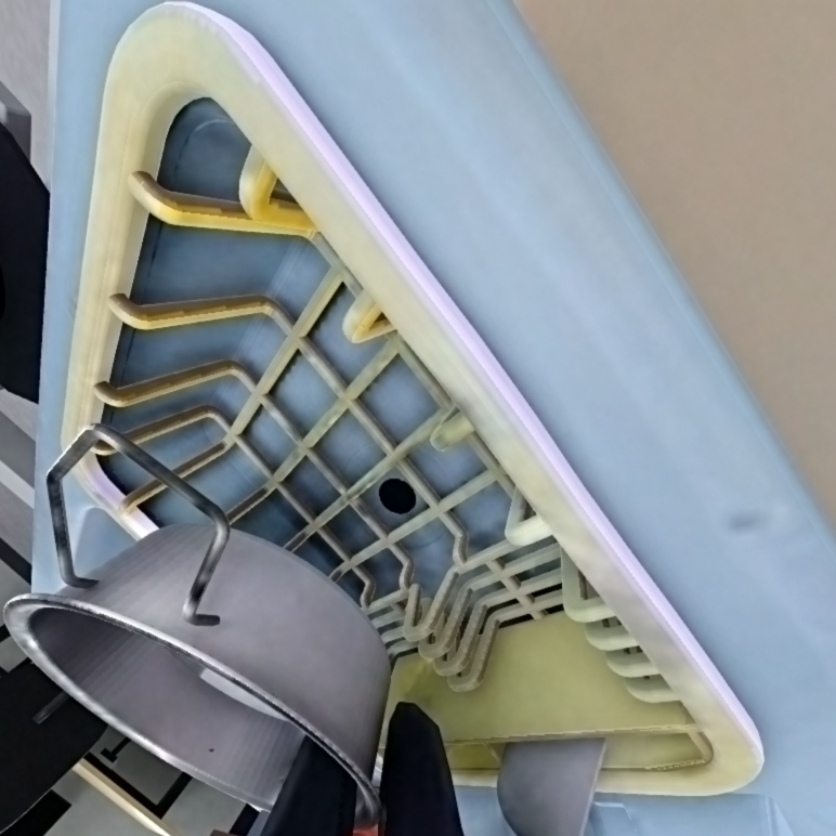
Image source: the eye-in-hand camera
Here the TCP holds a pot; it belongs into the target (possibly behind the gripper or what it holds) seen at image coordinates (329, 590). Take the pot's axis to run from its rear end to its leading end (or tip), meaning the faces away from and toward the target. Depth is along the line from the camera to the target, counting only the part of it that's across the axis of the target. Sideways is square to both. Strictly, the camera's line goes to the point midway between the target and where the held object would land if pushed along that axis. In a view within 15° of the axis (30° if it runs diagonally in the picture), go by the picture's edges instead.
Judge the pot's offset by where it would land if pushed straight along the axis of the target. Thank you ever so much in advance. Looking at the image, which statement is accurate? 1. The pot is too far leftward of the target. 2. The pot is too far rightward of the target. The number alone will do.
1

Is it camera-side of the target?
No.

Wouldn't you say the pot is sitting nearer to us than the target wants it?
No

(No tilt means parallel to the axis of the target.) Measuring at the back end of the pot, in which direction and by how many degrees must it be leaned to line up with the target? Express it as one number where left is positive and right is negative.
+7°
